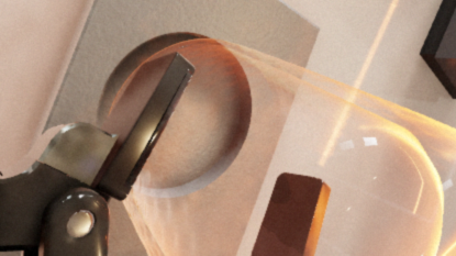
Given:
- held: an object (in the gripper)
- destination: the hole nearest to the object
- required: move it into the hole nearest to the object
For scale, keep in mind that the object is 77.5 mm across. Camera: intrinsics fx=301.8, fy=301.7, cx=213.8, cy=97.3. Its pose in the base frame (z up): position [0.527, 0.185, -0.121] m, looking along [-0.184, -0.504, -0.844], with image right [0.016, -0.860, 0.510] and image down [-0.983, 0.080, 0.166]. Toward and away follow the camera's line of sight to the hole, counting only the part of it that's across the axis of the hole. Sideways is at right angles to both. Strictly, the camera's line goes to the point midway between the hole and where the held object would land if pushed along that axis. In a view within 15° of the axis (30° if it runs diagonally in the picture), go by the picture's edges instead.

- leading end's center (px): [202, 132]
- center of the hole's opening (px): [184, 117]
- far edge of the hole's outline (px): [241, 148]
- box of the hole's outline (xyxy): [96, 32, 251, 197]
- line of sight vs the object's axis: 32°
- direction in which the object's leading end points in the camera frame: [-0.43, -0.25, 0.87]
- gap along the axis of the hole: 20 mm
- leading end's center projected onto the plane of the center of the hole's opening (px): [181, 121]
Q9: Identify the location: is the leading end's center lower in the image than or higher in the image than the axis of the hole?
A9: lower
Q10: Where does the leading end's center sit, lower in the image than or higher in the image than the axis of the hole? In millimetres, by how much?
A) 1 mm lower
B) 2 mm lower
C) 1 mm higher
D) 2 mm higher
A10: B
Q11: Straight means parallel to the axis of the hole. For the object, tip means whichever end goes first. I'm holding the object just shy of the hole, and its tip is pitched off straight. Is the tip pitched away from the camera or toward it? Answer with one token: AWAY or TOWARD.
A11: AWAY
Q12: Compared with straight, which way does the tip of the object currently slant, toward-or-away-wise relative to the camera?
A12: Away from the camera
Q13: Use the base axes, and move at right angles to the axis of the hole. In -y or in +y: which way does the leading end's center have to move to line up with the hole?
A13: -y
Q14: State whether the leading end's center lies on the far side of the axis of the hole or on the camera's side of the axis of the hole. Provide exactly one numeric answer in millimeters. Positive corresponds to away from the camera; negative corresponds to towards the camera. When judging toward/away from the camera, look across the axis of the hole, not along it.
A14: -1
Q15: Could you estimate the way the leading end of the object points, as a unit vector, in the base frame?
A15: [0.08, -0.09, -0.99]
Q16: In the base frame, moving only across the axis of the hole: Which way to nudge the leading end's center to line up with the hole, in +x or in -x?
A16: +x
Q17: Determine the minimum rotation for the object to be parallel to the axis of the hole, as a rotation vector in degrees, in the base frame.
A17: [5, 5, 0]
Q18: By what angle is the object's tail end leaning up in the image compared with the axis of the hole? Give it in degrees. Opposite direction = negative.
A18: -6
